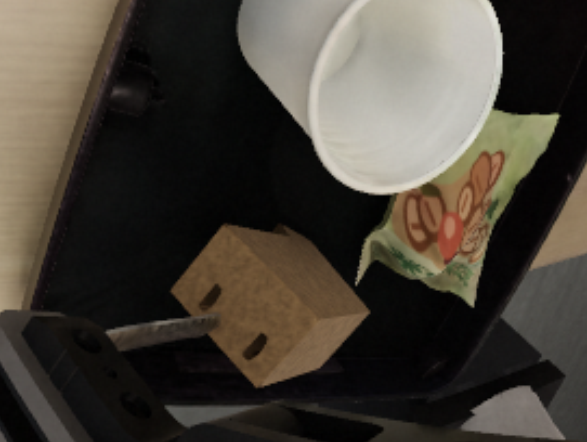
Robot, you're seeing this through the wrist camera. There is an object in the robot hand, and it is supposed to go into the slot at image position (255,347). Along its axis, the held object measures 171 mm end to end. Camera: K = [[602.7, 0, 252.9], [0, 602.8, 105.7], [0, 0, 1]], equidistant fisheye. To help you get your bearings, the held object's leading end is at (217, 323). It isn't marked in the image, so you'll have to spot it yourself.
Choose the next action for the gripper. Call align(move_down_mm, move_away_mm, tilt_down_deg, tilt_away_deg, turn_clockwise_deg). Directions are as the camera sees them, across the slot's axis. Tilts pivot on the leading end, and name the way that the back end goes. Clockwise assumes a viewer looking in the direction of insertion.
align(9.9, -1.8, -3, 2, 0)
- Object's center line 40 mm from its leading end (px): (148, 337)
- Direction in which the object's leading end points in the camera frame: [0.41, 0.22, 0.88]
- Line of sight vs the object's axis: 28.4°
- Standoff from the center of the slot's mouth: 21 mm
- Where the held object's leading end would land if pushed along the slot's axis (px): (247, 321)
